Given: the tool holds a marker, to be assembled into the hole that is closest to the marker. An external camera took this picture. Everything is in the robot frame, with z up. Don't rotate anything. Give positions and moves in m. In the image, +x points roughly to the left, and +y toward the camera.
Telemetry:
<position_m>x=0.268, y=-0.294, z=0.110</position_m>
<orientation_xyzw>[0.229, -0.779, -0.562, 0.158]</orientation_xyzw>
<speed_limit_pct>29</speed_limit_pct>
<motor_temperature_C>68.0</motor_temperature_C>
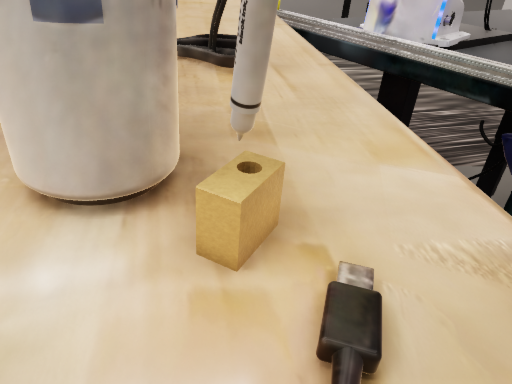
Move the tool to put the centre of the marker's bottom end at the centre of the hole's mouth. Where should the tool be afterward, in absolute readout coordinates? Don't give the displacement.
x=0.263, y=-0.289, z=0.102
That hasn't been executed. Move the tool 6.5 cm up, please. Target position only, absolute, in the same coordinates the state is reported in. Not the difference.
x=0.268, y=-0.294, z=0.175
